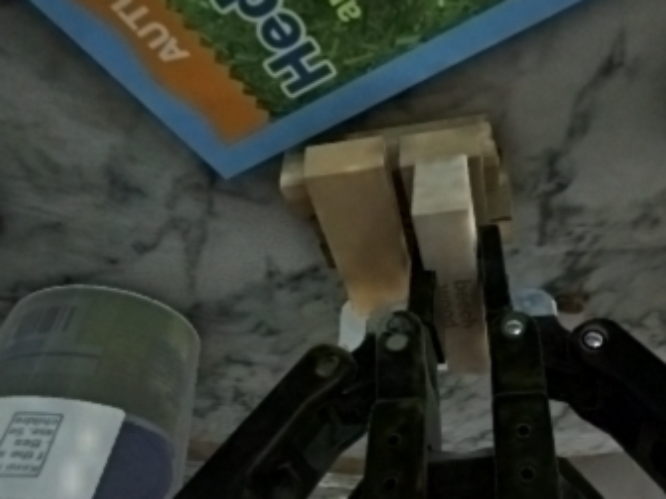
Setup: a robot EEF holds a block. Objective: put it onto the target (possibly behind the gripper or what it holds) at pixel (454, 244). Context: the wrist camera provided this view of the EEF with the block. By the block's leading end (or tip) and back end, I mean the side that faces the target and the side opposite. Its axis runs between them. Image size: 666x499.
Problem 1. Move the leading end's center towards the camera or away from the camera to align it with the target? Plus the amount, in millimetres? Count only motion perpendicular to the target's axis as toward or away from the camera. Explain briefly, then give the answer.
Leading end at (456, 249), target at (454, 244)
Gap along the axis ≈ 6.7 mm
Pushed straight on, it lands at (454, 235)
Its miss has a component of 8.7 px towards the camera
Scale that way ≈ 1.95 px/mm
Offset = 8.7 / 1.95 = 4.5 mm
Answer: 4.5 mm away
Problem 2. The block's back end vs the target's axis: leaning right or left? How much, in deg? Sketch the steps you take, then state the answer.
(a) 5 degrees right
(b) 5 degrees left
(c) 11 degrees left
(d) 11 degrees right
Leading end at (456, 249)
20 mm back along its center line: (456, 293)
If it were straight, that would be at (462, 296)
The difference has a component of 6.0 px left
At about 3.19 px/mm, that's 6.0 / 3.19 = 1.9 mm
Its back end leans asin(1.9 / 20) = 5° that way, so its leading end points right
Answer: b
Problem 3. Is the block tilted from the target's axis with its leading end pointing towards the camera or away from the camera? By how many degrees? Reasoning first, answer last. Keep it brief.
If it were straight, the block would be seen about 48° from end-on
It's seen about 43° from end-on
Its back end leans 48 - 43 = 5° towards the camera, so its leading end points away from the camera
Answer: 5 degrees away
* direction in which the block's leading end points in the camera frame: [0.00, -0.71, 0.71]
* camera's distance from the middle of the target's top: 18.9 cm
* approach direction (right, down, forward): [-0.10, -0.76, 0.64]
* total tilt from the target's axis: 8 degrees
